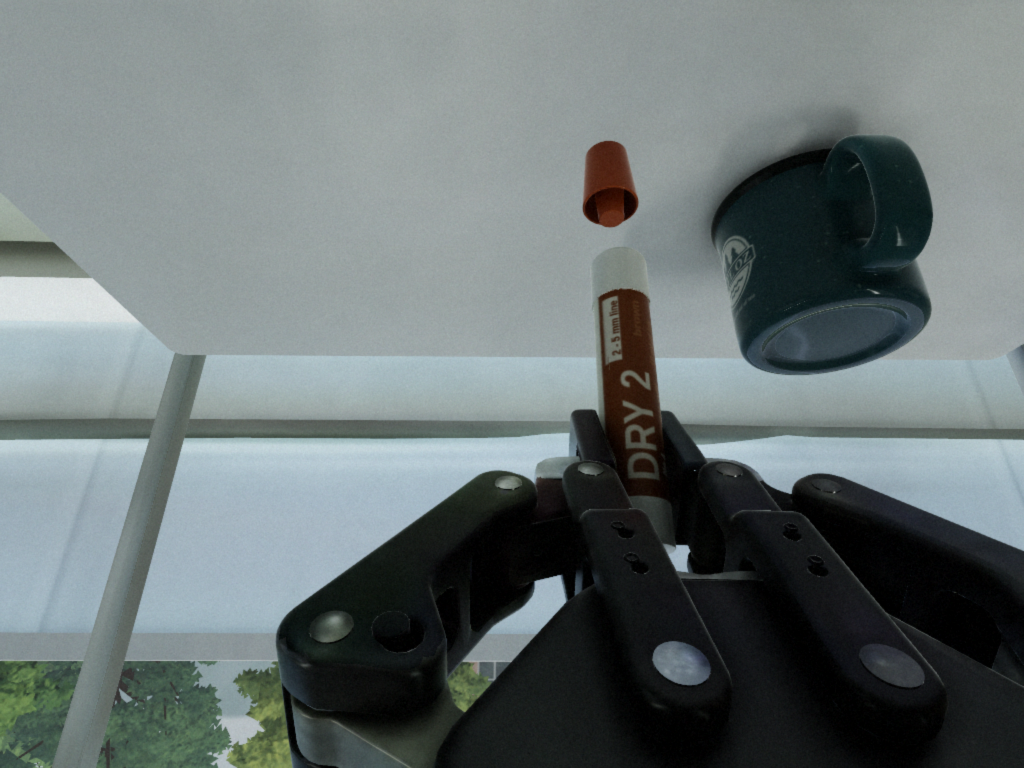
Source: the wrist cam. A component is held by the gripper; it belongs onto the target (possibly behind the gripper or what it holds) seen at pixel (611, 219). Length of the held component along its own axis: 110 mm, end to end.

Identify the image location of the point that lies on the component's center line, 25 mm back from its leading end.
(623, 328)
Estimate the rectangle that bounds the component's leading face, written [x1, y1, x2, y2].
[589, 245, 645, 282]
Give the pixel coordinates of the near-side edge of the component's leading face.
(615, 245)
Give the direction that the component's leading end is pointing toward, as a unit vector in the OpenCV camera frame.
[0.03, -0.87, 0.50]
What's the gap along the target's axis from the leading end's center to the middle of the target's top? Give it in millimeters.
18.5 mm
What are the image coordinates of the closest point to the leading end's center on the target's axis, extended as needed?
(615, 264)
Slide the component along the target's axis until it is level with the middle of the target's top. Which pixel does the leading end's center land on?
(613, 219)
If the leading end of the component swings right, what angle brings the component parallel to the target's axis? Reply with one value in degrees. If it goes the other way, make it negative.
0
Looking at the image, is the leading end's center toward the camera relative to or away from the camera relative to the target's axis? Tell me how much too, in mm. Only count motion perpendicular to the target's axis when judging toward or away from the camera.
0.3 mm away
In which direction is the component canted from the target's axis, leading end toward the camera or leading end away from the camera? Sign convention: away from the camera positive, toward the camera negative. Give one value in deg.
+5
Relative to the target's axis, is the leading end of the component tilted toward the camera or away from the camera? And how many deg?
5 degrees away
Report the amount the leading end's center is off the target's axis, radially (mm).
0.7
